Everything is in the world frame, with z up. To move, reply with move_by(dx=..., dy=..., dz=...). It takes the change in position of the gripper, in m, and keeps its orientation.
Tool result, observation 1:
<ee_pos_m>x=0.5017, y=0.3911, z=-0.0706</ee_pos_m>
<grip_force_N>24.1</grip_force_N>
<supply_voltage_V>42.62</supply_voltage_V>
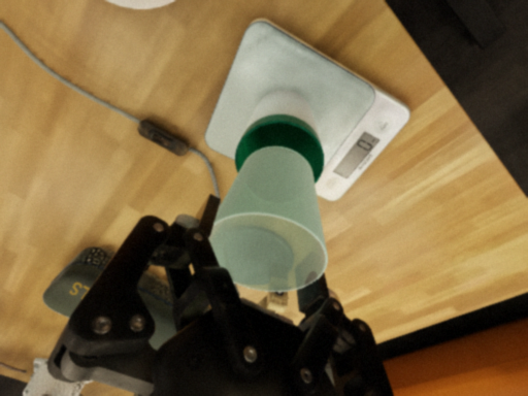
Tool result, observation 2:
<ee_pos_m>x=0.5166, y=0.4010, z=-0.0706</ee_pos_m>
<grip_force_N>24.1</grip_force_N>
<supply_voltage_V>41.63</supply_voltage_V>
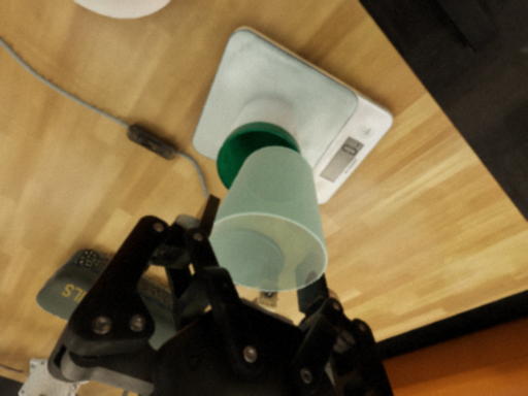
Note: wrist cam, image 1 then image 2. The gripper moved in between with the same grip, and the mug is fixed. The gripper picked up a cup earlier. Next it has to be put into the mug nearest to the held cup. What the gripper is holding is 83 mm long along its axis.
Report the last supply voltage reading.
41.63 V
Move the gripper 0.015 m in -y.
move_by(dx=0.0000, dy=-0.0150, dz=0.0000)
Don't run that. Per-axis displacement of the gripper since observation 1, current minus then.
x=0.0149, y=0.0099, z=0.0000
